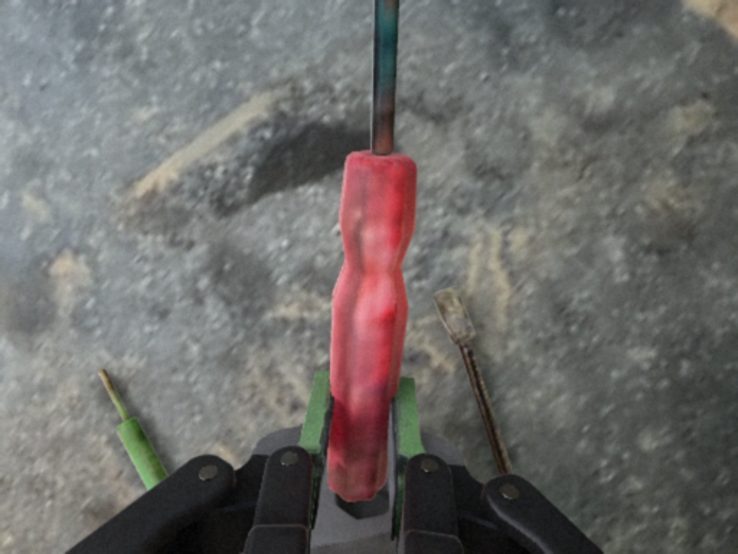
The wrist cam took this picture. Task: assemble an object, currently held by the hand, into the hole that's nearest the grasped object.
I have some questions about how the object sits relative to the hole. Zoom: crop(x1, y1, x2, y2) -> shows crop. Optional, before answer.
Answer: crop(200, 244, 510, 554)
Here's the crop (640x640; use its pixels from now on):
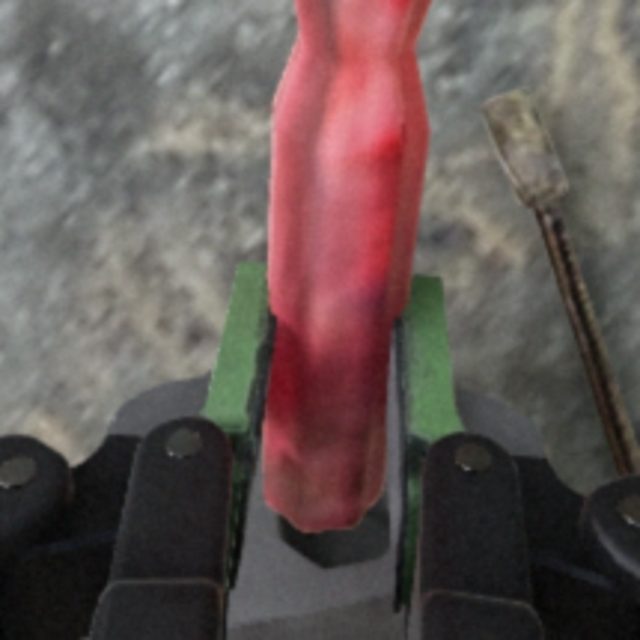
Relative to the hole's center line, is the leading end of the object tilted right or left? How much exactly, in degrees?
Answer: left, 8 degrees
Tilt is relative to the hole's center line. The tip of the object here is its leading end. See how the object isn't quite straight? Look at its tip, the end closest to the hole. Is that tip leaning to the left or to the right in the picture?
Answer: Left
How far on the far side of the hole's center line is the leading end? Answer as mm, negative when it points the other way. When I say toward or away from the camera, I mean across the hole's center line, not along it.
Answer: -10
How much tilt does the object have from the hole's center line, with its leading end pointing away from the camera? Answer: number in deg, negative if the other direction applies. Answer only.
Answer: -2
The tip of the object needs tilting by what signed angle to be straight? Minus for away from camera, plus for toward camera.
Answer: -2°
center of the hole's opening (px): [342, 498]
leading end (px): [322, 483]
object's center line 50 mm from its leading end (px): [335, 277]
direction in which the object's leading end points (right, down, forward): [-0.06, 0.90, 0.44]
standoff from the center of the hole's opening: 20 mm
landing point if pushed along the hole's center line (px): [331, 545]
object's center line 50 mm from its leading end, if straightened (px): [292, 289]
